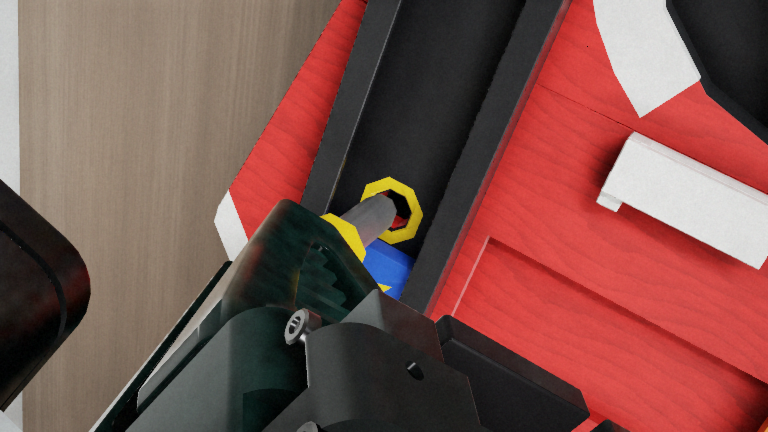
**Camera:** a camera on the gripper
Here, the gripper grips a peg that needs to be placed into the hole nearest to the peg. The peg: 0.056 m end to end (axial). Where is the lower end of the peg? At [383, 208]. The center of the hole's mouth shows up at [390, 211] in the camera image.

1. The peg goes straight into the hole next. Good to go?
Not yet. Shift the peg 2.3 mm to the left and 4.1 mm toward the bottom of the picture. Then guide it straight in.
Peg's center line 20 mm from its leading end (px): [350, 233]
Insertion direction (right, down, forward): [0.41, -0.30, 0.86]
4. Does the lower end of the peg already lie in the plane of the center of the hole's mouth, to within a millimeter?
No
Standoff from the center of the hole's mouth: 9.7 mm
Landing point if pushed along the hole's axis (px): [397, 197]
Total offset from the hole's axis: 4.7 mm
